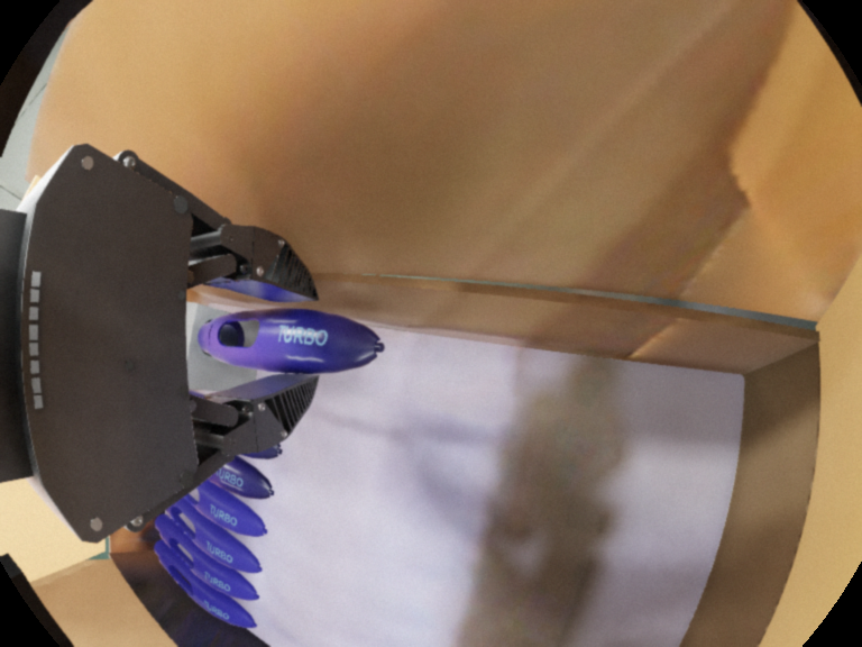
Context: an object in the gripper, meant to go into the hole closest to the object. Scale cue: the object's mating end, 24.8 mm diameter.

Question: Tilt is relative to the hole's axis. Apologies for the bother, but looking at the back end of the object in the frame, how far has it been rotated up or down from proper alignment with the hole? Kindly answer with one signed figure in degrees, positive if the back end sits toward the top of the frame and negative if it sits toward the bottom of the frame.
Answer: +5°
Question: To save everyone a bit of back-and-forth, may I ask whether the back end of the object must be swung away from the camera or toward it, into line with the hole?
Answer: Away
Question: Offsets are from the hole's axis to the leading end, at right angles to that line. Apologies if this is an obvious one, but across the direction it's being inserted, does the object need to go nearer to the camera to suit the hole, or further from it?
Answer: further
